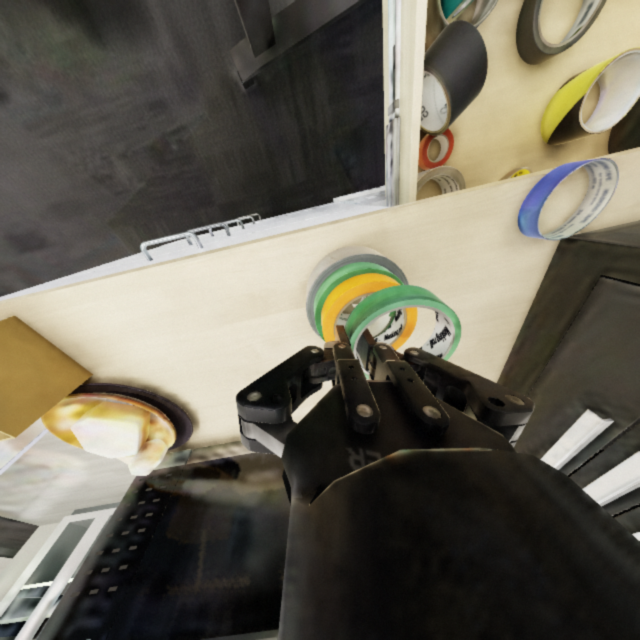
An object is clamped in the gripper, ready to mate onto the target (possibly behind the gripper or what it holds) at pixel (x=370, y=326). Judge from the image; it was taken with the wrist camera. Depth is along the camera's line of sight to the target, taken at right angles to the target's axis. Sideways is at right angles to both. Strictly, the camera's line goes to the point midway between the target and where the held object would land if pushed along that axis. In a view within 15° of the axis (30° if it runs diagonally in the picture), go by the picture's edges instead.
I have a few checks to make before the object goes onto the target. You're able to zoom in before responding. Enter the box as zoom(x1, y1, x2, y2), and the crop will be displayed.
zoom(280, 210, 490, 420)
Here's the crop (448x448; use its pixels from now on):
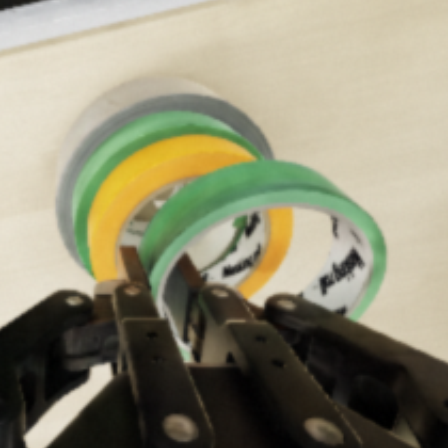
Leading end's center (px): (240, 256)
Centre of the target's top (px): (192, 249)
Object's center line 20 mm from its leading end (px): (257, 286)
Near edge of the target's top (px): (142, 170)
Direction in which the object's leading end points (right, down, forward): [-0.01, -0.55, 0.84]
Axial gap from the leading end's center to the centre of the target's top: 29 mm
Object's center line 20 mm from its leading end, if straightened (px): (260, 285)
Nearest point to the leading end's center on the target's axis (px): (210, 284)
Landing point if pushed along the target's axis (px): (218, 223)

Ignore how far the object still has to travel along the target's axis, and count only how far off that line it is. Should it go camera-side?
No.

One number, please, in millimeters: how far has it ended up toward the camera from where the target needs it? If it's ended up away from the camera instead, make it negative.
+7 mm

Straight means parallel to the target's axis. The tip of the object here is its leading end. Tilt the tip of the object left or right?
Left

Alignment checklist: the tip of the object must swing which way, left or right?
left
